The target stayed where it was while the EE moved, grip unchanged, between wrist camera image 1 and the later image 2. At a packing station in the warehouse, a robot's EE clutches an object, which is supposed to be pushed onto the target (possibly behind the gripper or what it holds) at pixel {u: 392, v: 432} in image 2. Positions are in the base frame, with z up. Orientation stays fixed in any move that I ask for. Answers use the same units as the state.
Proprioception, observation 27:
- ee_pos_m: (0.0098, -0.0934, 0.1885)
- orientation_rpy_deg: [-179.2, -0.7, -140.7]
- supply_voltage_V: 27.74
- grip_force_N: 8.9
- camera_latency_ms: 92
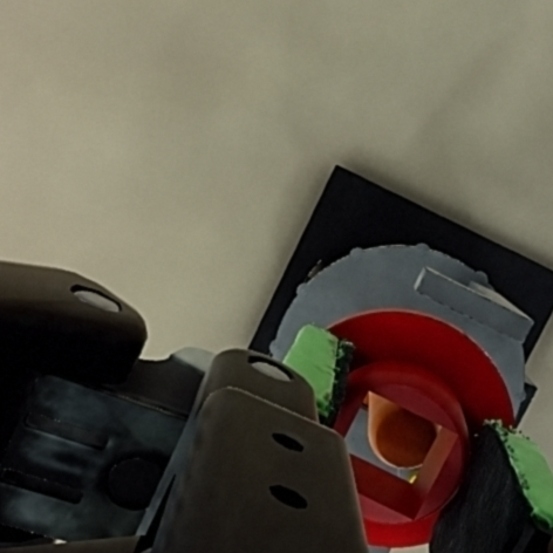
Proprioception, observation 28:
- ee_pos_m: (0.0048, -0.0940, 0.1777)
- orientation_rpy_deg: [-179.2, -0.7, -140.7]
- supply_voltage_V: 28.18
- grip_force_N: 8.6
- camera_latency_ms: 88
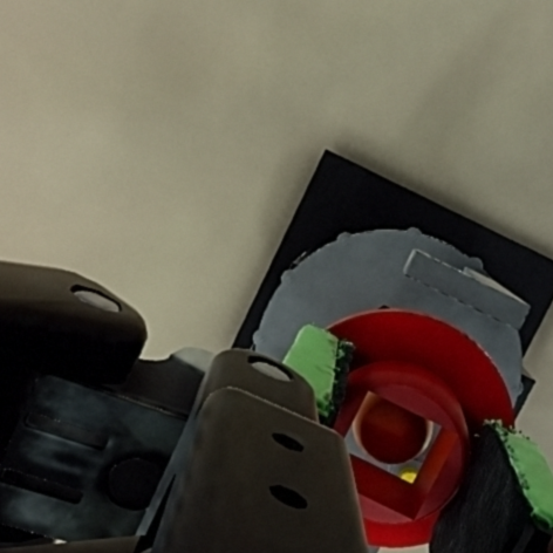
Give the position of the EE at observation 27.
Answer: (0.0098, -0.0934, 0.1885)
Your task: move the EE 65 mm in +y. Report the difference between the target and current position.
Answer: (0.0000, 0.0650, 0.0000)
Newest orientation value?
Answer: [-179.2, -0.7, -140.7]
